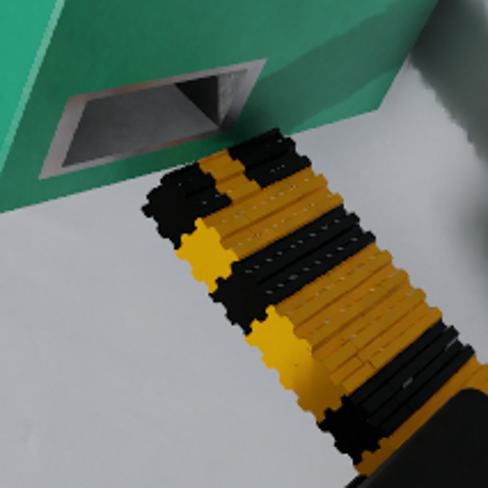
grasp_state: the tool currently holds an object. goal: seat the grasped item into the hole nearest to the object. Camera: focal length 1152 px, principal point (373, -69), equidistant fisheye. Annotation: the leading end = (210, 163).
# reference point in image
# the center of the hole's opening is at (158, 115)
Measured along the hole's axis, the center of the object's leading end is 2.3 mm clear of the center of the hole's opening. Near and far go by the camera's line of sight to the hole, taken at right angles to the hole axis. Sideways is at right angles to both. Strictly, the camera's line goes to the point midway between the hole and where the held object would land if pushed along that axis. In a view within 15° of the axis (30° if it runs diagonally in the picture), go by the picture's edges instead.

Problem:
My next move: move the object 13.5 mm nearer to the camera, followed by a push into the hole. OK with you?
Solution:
Not yet. Swing the object's back end 7° toward the top of the picture and 13° nearer to the camera, pivoting on its leading end. Then make that move, and slide it straight in.

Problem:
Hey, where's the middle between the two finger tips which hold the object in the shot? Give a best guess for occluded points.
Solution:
(484, 435)

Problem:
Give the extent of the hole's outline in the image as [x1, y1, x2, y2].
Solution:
[60, 68, 248, 168]

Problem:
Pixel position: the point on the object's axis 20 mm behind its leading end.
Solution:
(315, 290)

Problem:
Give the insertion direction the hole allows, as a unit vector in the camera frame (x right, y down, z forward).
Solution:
[-0.70, -0.54, 0.46]

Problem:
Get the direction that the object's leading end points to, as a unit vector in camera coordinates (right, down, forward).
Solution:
[-0.65, -0.71, 0.28]

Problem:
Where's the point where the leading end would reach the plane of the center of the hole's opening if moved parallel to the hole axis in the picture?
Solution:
(198, 151)

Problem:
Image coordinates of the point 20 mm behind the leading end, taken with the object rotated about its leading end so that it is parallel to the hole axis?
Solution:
(323, 272)
